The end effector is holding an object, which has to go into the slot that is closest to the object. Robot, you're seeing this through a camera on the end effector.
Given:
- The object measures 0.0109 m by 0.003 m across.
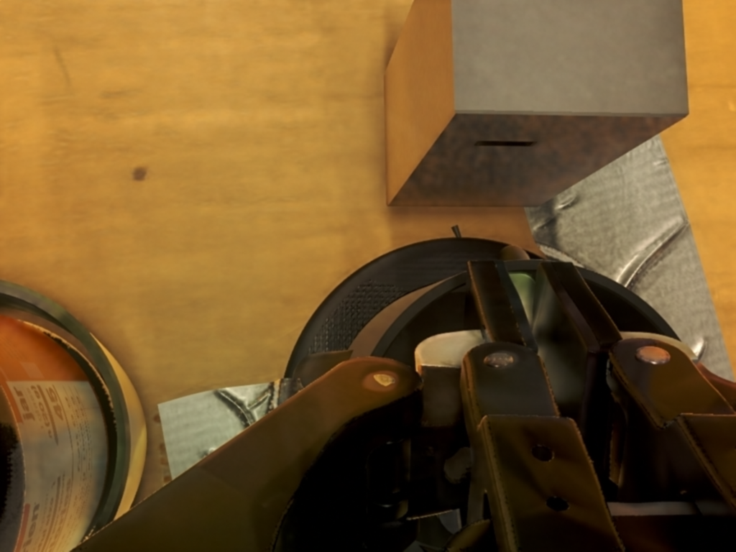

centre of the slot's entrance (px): (505,143)
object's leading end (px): (512,272)
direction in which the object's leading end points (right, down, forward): [-0.01, -0.99, 0.10]
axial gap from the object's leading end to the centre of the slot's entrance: 28 mm
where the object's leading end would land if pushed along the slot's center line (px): (507,139)
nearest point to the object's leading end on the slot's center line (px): (510,274)
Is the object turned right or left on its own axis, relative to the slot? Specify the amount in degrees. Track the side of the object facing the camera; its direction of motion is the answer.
14° left
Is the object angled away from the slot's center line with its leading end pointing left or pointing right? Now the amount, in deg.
0°
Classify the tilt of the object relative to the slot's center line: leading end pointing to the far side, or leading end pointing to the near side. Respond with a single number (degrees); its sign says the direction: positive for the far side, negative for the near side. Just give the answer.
0
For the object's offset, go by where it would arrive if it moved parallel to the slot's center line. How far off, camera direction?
3 mm too close to the camera.
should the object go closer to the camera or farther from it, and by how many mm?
farther from the camera, 3 mm
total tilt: 0°
